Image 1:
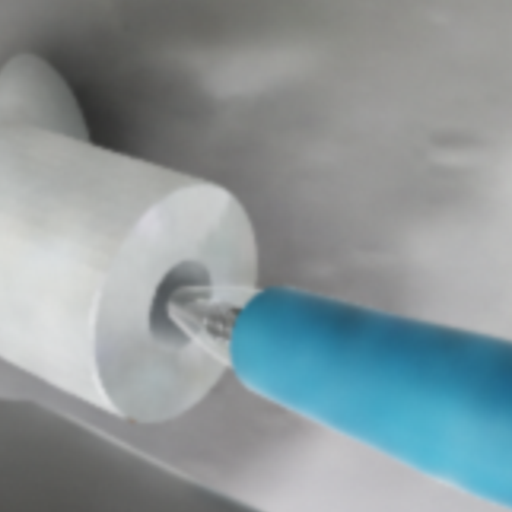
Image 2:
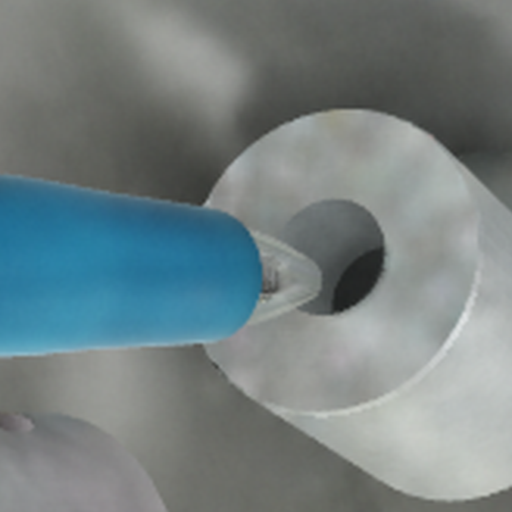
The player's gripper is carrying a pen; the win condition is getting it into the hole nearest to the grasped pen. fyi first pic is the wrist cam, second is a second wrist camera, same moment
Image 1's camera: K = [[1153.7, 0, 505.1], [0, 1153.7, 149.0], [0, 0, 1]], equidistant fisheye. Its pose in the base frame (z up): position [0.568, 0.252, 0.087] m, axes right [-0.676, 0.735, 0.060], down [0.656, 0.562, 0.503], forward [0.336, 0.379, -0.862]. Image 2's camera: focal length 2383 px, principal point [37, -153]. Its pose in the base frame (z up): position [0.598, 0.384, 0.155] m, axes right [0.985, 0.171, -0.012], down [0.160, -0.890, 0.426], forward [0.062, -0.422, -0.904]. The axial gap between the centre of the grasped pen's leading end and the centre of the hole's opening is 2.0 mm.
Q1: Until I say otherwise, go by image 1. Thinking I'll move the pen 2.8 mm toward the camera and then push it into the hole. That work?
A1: Not yet. That move goes the wrong way. Swing the pen's rear end 17° away from the camera, pivoting on its leading end. Shift the pen 2.8 mm away from the camera. Then push it straight in.
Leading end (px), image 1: [181, 304]
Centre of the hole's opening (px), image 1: [181, 305]
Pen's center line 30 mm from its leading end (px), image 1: [397, 384]
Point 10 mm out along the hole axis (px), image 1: [259, 336]
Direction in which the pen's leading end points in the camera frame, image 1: [-0.76, -0.12, 0.64]
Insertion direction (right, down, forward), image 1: [-0.89, -0.22, 0.40]
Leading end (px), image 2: [302, 279]
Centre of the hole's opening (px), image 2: [328, 256]
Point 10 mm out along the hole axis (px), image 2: [278, 216]
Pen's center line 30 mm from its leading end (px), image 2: [86, 269]
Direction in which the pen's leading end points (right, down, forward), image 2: [0.59, 0.17, 0.79]
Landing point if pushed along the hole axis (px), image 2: [312, 287]
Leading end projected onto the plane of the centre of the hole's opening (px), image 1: [166, 298]
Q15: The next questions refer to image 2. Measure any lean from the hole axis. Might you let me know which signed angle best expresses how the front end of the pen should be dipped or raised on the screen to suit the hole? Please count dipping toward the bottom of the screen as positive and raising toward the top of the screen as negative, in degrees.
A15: +15°
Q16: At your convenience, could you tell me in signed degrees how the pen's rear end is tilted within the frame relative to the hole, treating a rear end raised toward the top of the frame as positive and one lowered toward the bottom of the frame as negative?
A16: -15°
